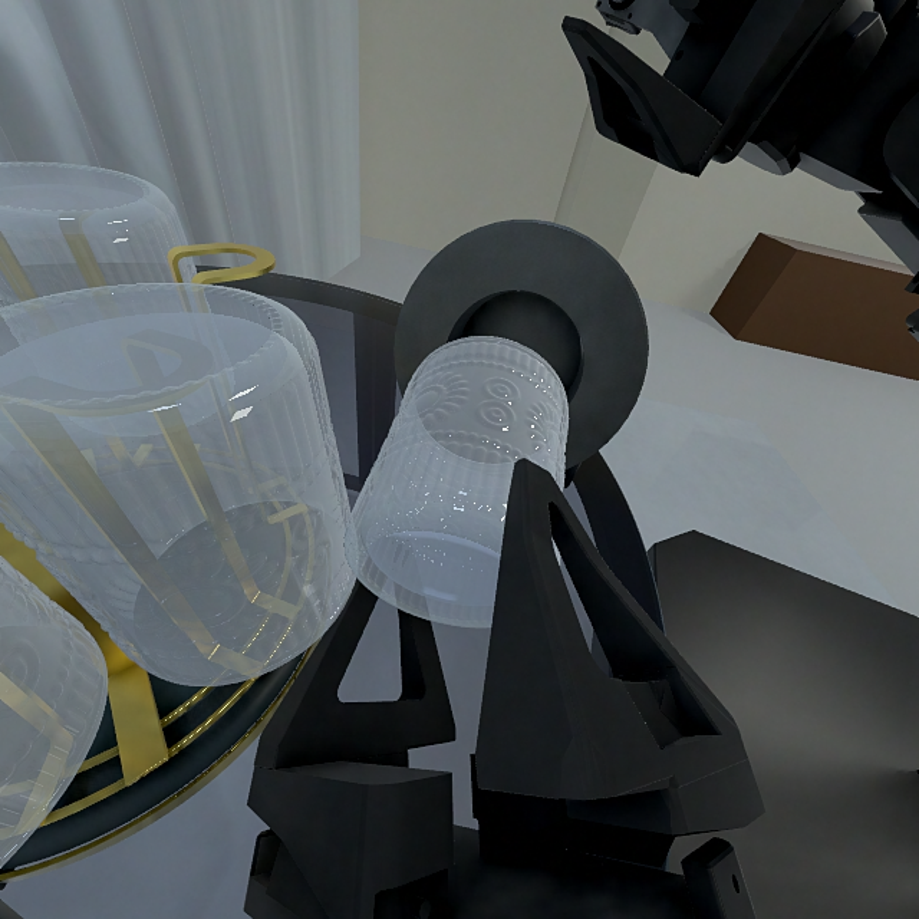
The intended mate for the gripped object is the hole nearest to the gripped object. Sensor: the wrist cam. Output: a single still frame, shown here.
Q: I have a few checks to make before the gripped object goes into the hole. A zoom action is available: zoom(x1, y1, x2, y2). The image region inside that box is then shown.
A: zoom(270, 210, 760, 700)
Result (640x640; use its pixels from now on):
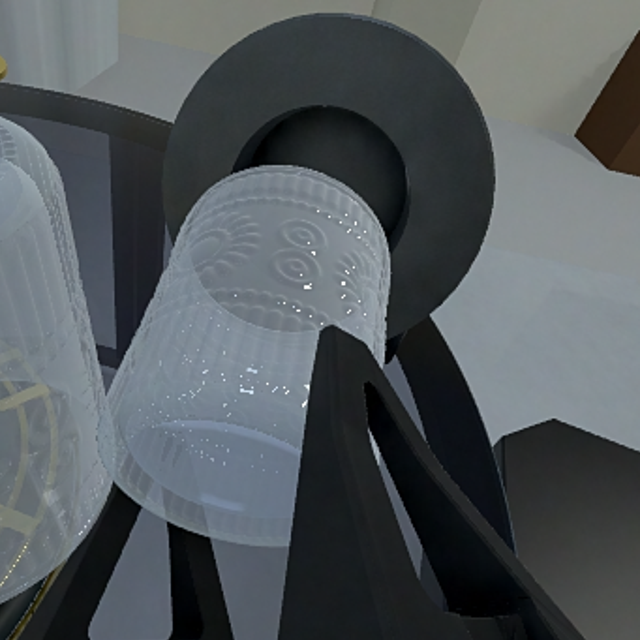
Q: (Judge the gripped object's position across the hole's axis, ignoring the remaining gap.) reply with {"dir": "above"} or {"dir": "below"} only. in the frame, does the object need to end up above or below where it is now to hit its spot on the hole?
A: {"dir": "above"}
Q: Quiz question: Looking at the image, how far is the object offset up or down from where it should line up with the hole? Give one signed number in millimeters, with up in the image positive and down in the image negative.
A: -13.7 mm
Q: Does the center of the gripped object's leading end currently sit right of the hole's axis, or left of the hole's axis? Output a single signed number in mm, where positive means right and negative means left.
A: -5.8
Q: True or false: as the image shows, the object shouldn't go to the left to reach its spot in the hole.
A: True
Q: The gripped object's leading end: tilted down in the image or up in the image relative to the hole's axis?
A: up
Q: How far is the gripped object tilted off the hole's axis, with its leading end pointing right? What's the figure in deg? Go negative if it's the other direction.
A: -2
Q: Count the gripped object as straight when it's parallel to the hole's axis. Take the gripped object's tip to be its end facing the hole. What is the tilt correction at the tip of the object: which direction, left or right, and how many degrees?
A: Right, 2°
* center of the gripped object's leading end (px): [282, 261]
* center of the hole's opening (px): [314, 204]
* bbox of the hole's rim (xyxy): [227, 105, 410, 290]
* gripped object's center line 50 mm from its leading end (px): [259, 354]
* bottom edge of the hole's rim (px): [310, 290]
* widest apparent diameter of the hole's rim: 186 px
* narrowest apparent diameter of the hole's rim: 182 px
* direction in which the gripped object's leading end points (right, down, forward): [0.19, -0.68, 0.71]
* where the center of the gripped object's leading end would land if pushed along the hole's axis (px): [300, 233]
